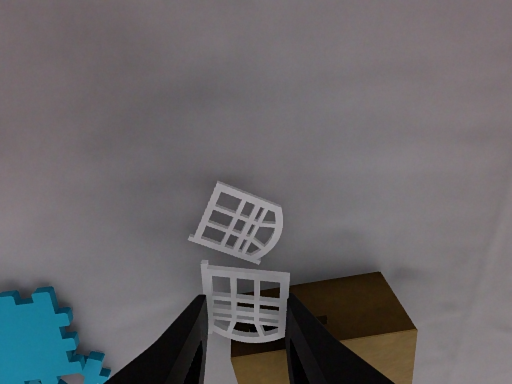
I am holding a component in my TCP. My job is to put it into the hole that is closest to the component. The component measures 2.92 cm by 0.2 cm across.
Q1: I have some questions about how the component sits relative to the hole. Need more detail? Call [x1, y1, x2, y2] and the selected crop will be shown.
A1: [70, 94, 360, 384]
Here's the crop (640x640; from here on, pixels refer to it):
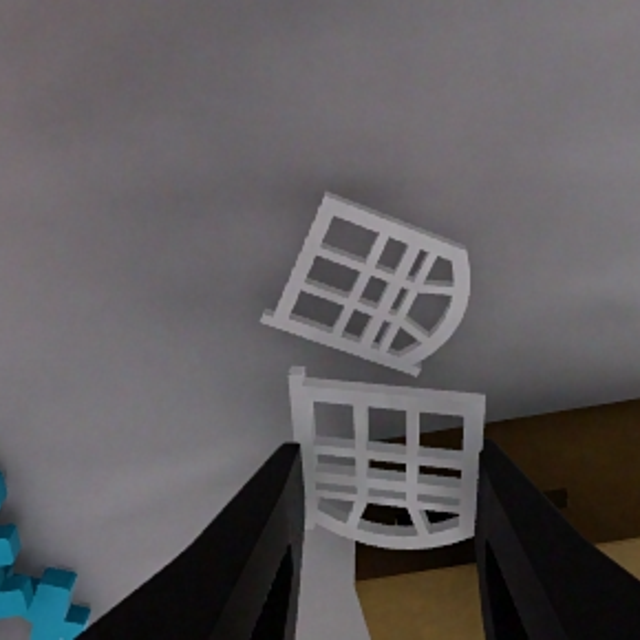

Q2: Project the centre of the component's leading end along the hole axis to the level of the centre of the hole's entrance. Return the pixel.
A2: [391, 554]

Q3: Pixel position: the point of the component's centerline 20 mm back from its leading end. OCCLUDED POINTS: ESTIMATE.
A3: [387, 453]

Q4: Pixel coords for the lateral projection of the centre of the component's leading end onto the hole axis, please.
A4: [479, 499]

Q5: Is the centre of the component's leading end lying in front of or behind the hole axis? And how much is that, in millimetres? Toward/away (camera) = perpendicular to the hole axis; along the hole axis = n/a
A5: 4.4 mm in front

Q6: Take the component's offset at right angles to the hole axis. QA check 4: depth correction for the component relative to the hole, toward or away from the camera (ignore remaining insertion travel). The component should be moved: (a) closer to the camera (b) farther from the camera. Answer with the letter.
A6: b

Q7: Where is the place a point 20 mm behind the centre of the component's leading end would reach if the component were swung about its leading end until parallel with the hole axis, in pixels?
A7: [366, 456]

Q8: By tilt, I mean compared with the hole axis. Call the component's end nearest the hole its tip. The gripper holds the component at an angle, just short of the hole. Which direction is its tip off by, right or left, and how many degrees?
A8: Left, 10 degrees

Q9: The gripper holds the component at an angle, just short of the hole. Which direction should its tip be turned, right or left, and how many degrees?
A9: Right, 10 degrees

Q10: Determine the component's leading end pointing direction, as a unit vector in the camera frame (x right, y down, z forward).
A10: [0.00, 0.91, 0.42]

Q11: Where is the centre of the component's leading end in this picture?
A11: [388, 543]

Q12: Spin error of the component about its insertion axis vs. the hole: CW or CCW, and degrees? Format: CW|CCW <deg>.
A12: CW 11

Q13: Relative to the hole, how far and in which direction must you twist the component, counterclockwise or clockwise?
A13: Twist it 11° counterclockwise.

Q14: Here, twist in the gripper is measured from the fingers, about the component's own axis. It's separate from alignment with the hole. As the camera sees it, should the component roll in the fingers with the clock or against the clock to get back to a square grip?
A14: against the clock

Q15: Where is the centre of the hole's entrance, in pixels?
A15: [481, 510]
